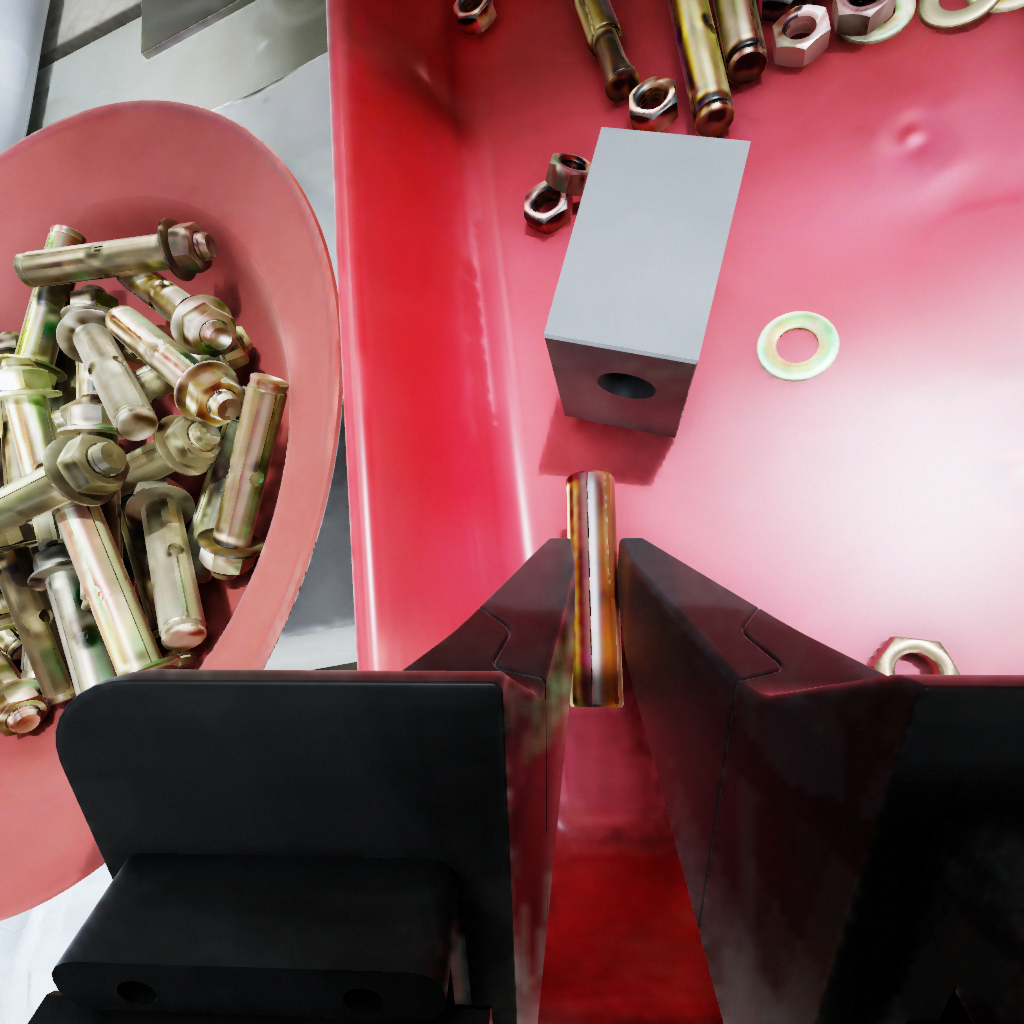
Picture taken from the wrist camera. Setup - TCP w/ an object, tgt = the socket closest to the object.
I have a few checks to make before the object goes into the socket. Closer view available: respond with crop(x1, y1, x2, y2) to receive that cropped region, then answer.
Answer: crop(340, 250, 710, 620)
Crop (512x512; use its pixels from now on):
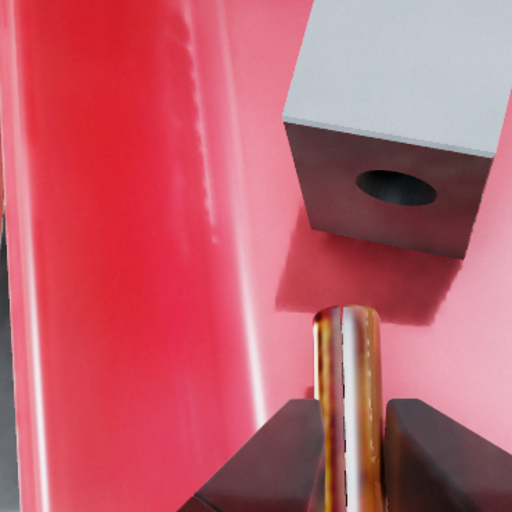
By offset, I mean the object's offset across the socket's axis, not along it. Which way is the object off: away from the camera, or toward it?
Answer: away
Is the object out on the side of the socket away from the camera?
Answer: Yes
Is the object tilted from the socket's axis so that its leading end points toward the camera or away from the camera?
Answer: away
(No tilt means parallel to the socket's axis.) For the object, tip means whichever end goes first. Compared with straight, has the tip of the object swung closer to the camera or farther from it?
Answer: farther
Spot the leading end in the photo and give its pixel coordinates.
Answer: (346, 316)
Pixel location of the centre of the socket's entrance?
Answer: (395, 188)
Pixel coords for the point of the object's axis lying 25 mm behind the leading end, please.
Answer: (350, 493)
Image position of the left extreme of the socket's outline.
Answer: (355, 179)
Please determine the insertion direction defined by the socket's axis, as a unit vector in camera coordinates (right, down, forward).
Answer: [0.26, -0.96, 0.14]
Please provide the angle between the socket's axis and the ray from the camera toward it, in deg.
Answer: 68°
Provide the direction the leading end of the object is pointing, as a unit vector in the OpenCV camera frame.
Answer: [0.01, -0.95, 0.30]
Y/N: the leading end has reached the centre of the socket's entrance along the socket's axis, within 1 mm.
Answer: no
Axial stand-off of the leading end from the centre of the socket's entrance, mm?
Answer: 17.9 mm
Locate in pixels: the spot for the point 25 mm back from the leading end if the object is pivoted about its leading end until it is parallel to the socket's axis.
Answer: (301, 488)
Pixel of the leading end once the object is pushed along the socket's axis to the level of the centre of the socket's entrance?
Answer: (376, 198)
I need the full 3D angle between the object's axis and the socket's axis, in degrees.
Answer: 17°
